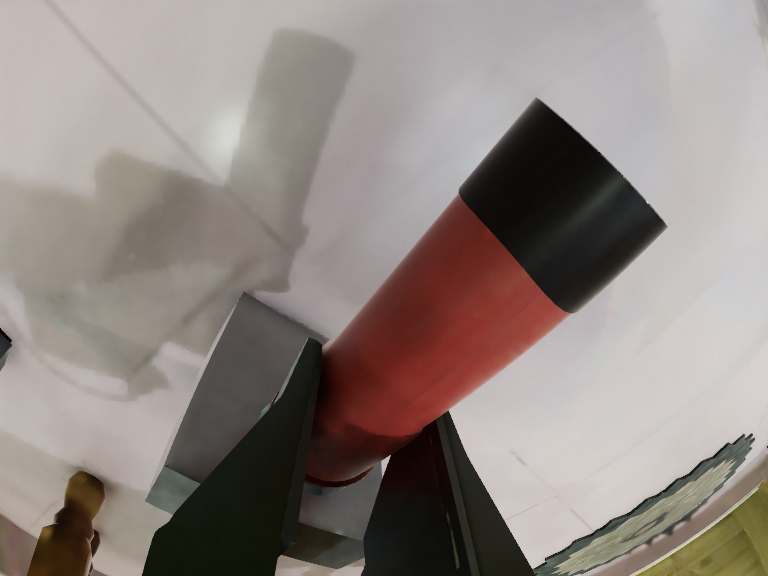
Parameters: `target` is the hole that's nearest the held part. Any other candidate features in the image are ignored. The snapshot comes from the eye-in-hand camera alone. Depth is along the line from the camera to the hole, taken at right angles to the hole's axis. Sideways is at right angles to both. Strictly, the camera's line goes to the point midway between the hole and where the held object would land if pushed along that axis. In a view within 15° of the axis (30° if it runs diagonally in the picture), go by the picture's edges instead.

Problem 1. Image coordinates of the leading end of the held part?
(324, 431)
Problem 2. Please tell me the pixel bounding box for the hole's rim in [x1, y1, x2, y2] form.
[256, 398, 354, 495]
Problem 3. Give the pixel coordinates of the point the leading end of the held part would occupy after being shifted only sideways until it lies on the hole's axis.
(335, 418)
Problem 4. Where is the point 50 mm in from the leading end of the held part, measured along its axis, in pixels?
(391, 372)
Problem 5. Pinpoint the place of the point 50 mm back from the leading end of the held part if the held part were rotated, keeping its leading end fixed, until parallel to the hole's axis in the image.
(408, 350)
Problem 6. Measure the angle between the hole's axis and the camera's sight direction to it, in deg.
45°
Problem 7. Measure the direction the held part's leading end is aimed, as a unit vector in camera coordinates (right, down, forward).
[-0.50, 0.62, 0.60]
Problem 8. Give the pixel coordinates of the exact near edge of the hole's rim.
(275, 473)
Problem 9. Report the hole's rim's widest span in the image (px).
113 px
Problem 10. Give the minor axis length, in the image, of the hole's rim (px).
78 px
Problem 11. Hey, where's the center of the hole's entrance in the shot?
(307, 444)
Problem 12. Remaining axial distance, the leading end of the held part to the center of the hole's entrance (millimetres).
22 mm
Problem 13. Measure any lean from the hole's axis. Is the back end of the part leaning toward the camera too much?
Yes
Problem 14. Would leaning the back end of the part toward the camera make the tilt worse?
Yes
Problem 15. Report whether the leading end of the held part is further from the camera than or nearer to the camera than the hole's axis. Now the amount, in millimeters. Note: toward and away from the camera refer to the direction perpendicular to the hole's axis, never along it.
nearer, 10 mm
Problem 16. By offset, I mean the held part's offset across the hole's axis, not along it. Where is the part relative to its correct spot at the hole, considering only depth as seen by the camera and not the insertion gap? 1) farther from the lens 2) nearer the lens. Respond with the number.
2
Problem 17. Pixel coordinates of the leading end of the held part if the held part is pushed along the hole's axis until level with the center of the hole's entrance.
(296, 457)
